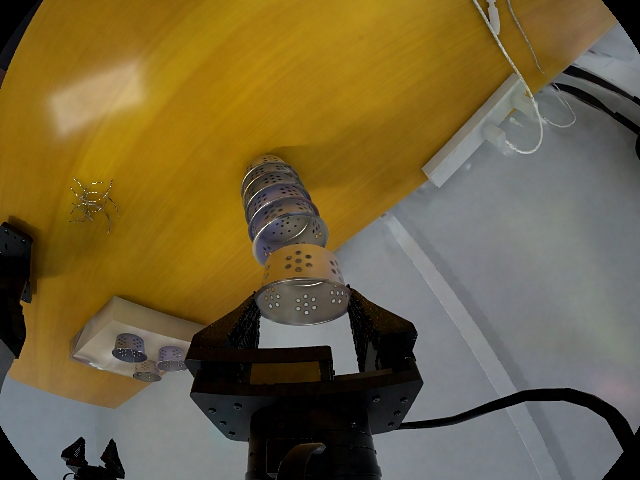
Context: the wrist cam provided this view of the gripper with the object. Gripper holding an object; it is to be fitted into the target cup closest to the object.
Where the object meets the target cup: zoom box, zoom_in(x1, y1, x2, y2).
zoom_in(180, 140, 360, 320)
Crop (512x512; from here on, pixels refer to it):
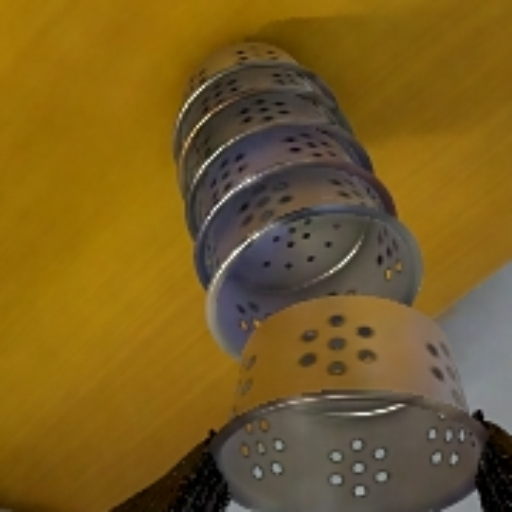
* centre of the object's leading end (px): (347, 360)
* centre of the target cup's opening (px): (318, 297)
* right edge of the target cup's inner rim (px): (414, 260)
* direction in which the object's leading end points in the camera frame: [-0.07, -0.74, 0.67]
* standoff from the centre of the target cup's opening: 36.2 mm
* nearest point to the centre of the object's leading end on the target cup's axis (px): (351, 381)
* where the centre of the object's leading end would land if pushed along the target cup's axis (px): (314, 275)
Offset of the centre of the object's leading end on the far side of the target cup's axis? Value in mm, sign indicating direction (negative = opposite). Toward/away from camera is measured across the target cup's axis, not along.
-10.3
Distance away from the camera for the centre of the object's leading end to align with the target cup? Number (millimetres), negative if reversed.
10.3
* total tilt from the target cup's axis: 15.9°
